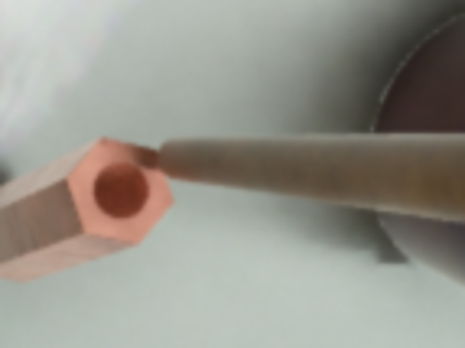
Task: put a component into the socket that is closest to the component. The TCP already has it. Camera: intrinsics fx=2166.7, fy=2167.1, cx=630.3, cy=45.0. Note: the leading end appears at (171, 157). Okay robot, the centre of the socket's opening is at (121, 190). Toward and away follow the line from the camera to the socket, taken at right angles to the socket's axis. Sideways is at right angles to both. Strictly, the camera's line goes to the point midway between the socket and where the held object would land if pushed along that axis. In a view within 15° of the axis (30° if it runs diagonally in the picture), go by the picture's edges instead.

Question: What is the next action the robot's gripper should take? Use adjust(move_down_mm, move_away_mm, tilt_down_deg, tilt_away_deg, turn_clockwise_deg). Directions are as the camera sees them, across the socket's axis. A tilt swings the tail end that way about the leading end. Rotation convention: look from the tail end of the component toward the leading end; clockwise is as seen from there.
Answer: adjust(1.0, -5.1, -8, 4, 0)
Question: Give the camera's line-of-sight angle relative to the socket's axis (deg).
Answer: 18°
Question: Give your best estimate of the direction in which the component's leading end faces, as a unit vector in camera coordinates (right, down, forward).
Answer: [-0.49, 0.02, 0.87]
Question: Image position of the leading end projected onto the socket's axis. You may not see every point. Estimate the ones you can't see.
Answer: (126, 188)
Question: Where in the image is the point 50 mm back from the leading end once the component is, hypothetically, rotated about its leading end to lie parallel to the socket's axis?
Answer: (390, 65)
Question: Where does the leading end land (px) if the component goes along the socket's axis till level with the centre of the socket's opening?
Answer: (166, 160)
